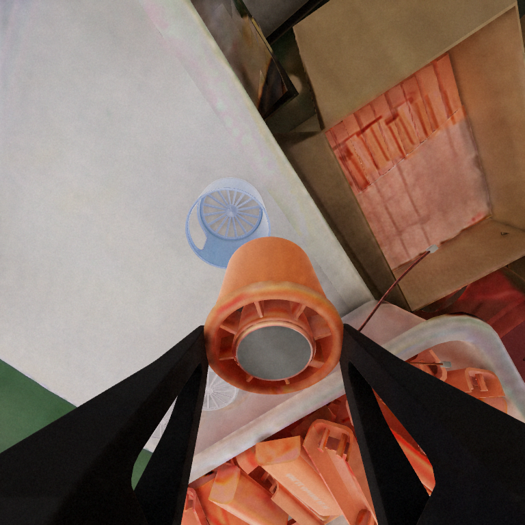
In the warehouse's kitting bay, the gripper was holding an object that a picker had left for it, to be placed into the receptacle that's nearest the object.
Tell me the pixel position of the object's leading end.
[269, 275]
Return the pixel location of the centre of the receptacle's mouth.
[228, 231]
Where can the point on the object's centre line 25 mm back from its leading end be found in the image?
[271, 301]
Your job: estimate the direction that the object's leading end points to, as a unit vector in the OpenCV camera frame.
[-0.01, -0.47, 0.88]
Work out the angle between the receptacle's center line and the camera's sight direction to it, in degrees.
19
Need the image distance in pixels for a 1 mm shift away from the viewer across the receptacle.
1.5
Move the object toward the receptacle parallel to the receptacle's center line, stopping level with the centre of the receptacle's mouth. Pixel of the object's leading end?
[265, 252]
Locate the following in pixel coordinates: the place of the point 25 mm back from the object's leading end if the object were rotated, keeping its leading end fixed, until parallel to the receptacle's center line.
[273, 299]
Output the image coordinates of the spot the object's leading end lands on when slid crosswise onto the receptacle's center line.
[225, 251]
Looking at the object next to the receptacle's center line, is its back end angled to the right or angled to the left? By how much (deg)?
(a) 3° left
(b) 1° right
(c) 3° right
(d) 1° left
a
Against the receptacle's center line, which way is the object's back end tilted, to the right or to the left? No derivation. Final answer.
Left
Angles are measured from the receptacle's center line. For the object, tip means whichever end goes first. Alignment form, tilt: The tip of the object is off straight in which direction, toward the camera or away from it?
The tip is off straight by 3° toward the camera.
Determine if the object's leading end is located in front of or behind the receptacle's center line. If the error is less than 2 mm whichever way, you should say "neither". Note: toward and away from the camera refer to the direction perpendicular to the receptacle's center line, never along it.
Behind
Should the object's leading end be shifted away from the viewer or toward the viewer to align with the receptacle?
Toward
